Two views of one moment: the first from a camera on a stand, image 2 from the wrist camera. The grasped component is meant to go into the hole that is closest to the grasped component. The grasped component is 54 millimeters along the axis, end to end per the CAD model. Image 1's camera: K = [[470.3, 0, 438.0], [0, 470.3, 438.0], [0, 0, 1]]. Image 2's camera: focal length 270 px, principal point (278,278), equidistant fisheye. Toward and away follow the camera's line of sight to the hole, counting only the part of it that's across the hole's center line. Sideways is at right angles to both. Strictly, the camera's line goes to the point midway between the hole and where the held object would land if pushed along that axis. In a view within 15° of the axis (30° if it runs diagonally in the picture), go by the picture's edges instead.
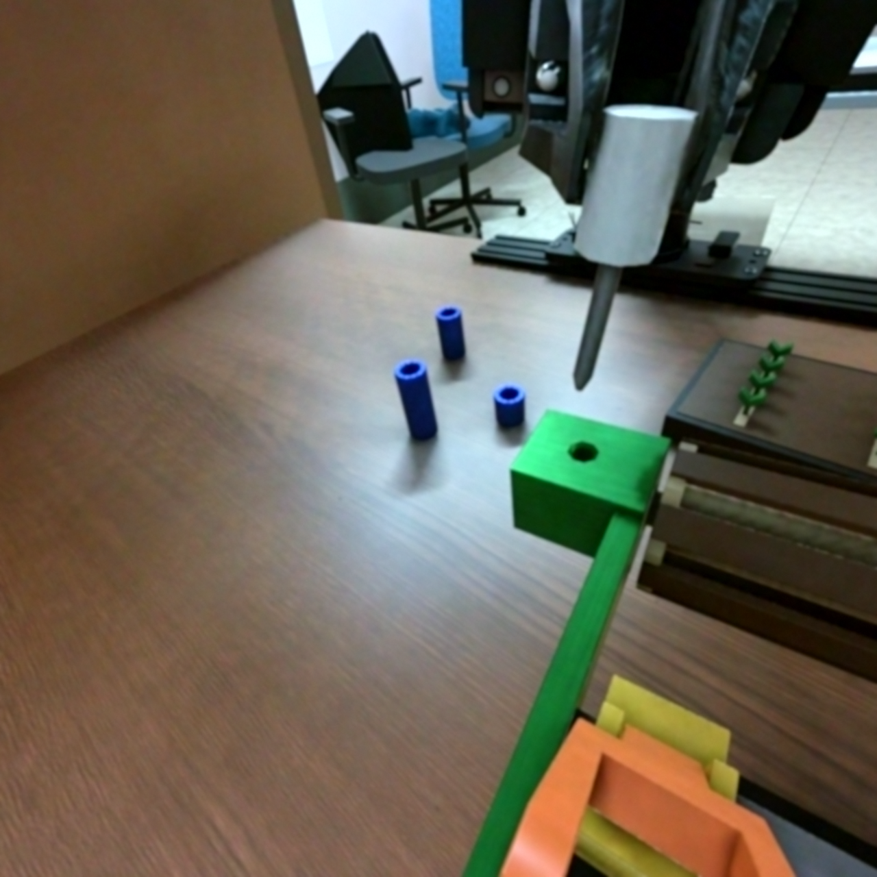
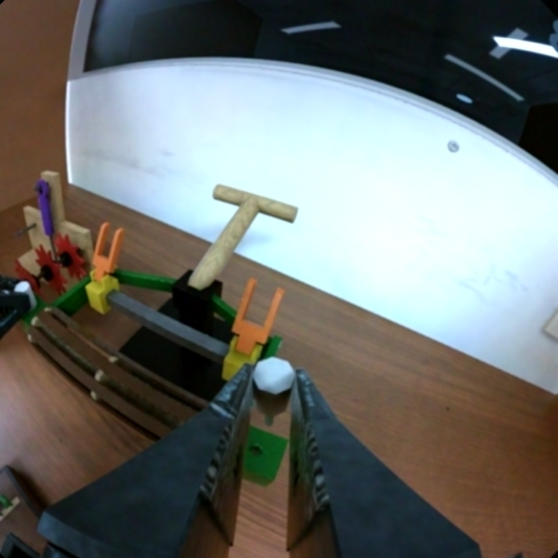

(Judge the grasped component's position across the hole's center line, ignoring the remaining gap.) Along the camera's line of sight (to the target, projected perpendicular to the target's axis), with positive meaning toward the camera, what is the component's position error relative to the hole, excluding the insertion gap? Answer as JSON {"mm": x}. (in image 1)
{"mm": 5.8}
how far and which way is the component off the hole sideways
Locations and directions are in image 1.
2.2 mm left
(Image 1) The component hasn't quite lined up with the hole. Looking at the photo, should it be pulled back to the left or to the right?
It should be pulled back to the right.
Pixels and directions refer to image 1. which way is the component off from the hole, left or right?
left
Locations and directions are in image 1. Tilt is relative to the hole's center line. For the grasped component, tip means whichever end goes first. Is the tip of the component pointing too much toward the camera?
Yes
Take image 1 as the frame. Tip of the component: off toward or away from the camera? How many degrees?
Toward, 4°
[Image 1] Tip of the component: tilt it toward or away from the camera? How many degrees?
Away, 4°
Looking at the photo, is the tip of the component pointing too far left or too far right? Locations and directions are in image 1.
It's pointing too far left.
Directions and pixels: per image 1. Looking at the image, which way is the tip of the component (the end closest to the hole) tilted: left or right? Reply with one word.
left
